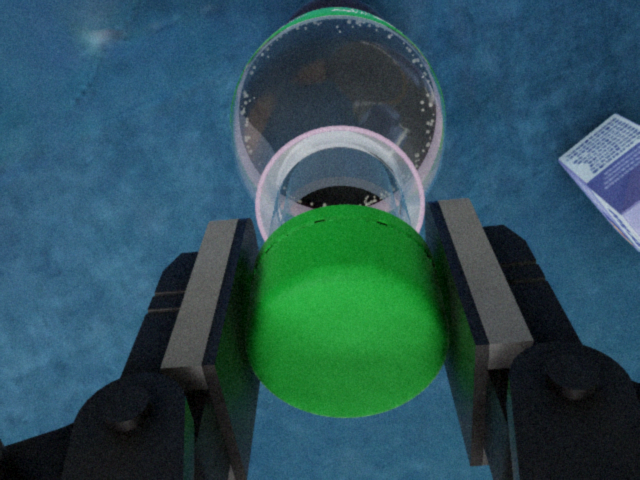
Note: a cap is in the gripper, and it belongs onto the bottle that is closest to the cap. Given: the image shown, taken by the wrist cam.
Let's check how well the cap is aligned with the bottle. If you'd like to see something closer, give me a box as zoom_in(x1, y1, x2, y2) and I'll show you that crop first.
zoom_in(210, 120, 510, 420)
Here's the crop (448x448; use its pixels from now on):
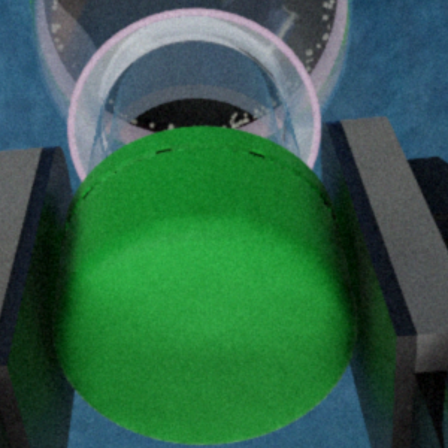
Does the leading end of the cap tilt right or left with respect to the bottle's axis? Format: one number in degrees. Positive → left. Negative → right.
0
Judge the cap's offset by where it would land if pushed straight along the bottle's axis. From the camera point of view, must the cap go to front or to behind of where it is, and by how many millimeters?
To front, 4.9 mm
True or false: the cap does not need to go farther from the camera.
True
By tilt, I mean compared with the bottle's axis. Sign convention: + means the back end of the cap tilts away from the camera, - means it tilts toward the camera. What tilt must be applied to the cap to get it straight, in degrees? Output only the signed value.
-9
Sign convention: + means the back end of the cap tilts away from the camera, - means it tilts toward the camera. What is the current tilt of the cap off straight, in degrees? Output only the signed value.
+9
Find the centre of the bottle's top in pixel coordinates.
(195, 188)
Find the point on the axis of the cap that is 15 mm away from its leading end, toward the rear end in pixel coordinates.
(204, 337)
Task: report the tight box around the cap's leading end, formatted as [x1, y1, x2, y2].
[63, 125, 337, 343]
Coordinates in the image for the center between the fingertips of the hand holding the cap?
(199, 232)
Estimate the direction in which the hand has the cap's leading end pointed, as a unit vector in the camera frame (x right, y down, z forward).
[0.01, -0.55, 0.83]
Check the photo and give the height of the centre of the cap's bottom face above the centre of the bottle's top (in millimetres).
4.1 mm
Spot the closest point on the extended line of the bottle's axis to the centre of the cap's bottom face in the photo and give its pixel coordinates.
(195, 204)
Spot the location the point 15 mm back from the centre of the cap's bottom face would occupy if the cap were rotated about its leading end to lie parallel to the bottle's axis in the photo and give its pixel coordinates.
(202, 318)
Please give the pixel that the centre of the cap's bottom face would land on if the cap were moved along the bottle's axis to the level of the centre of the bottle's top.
(199, 226)
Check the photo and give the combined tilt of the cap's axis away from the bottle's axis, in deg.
9°
